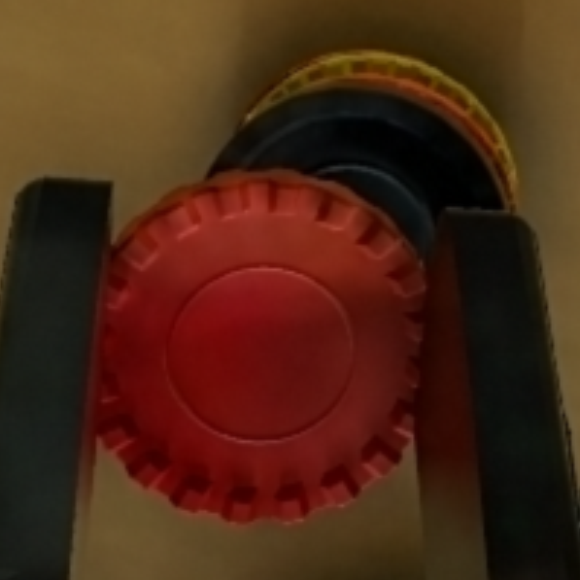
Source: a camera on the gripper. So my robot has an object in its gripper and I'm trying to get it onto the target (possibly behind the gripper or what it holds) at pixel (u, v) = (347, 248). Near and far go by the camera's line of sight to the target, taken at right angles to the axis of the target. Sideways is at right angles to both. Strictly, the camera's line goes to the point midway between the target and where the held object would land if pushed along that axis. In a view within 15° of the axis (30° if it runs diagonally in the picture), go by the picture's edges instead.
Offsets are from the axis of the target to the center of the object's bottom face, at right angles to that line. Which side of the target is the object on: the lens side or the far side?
the far side
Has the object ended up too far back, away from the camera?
Yes
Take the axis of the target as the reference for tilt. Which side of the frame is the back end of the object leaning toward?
Right
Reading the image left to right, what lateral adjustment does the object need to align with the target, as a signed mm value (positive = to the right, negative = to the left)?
+3.7 mm
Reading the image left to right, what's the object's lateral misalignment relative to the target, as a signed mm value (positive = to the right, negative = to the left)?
-3.7 mm
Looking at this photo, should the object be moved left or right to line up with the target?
It should be moved right.
